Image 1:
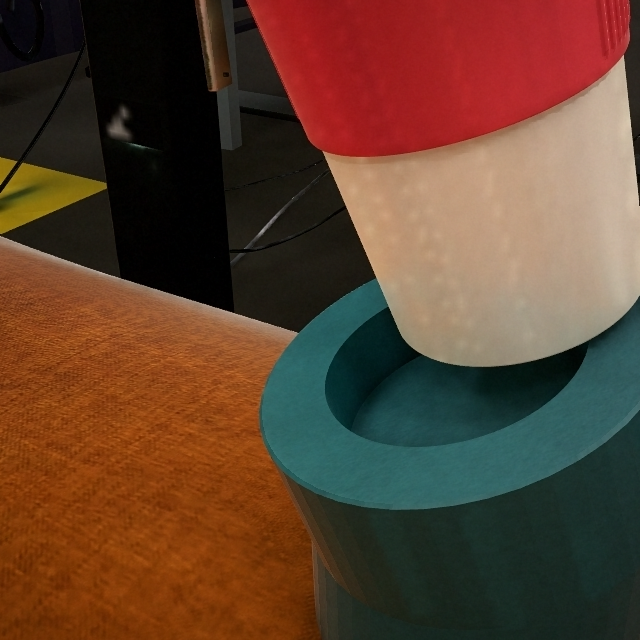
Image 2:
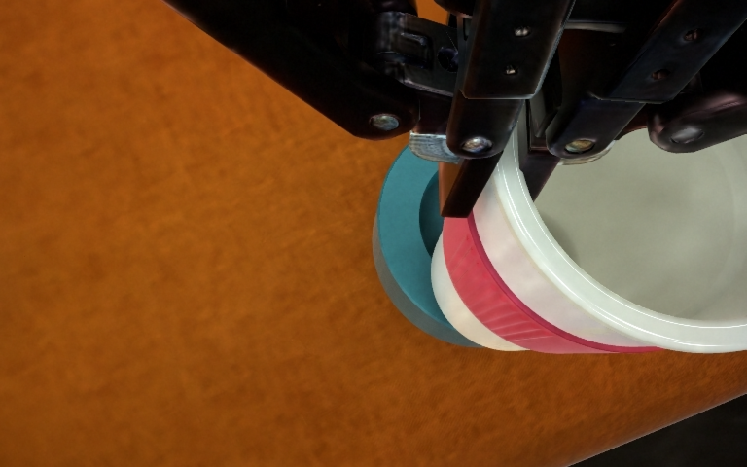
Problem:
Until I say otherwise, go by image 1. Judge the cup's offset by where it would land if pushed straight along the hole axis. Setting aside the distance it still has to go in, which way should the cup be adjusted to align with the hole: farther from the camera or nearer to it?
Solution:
Nearer
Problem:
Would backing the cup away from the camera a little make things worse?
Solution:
Yes
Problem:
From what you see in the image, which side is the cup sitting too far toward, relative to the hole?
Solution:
The right
